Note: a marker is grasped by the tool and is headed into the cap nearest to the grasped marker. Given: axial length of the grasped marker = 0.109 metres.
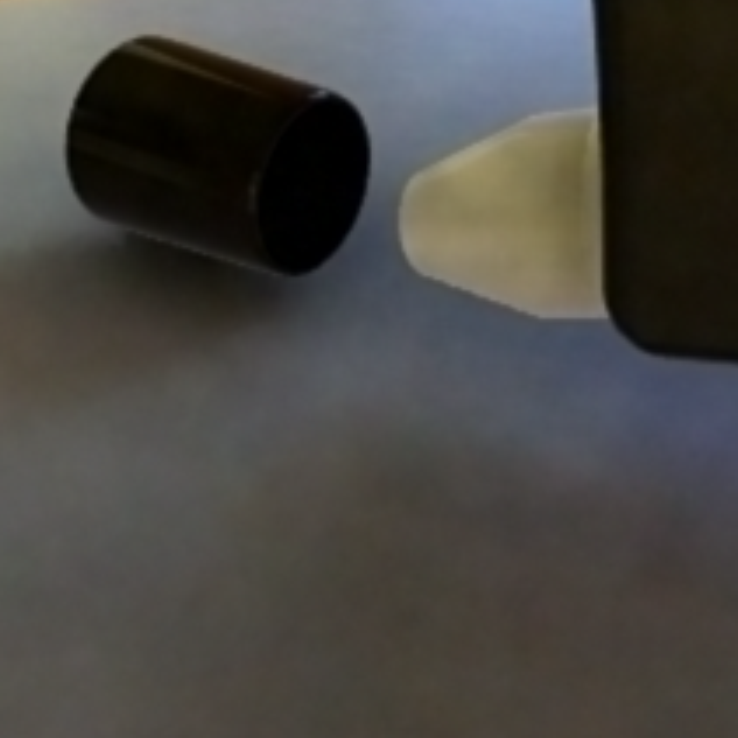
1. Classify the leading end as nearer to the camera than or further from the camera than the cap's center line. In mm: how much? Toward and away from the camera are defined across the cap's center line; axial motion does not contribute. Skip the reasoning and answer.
1.9 mm nearer
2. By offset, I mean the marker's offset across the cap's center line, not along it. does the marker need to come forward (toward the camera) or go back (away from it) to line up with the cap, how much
back, 1.9 mm
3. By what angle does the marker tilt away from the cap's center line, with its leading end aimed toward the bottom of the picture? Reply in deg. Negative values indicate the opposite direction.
+16
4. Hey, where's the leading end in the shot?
(427, 222)
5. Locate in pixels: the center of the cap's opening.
(316, 186)
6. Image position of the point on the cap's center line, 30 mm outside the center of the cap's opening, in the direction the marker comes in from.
(649, 283)
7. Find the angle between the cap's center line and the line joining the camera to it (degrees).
55
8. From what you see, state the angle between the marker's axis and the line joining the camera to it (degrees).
58
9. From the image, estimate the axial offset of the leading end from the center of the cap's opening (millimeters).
12.4
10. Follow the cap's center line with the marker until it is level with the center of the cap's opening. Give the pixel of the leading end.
(303, 184)
